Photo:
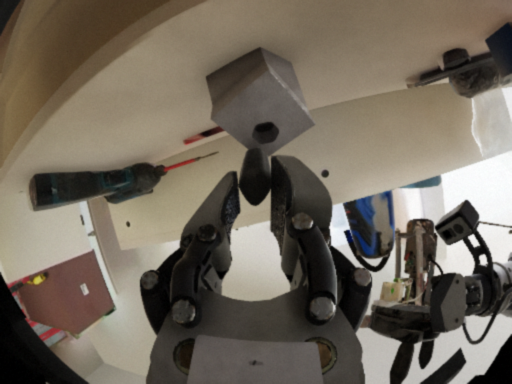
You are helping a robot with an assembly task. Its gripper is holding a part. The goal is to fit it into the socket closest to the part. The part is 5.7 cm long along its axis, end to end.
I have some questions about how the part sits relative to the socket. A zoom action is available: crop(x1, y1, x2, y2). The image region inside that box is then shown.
crop(190, 80, 340, 230)
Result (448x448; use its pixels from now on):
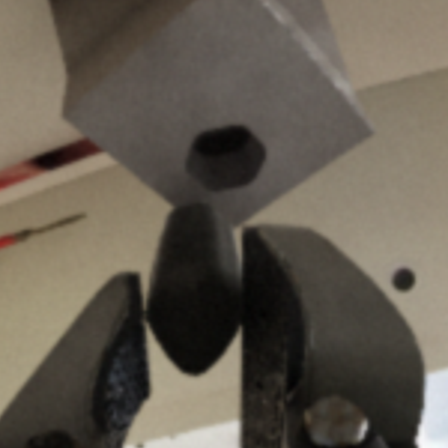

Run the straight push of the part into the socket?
No. Tilt the part's rear end 3.7° right and 11.5° to the far side, pivoting on its leading end. Shift the part 8.8 mm right and 11.0 mm to the near side. Then push it straight in.
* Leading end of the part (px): (196, 210)
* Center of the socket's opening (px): (225, 159)
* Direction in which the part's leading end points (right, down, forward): [0.01, -0.62, 0.78]
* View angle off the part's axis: 28.1°
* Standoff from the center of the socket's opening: 3.5 mm
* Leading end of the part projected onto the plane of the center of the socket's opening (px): (195, 201)
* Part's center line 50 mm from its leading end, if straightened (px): (219, 377)
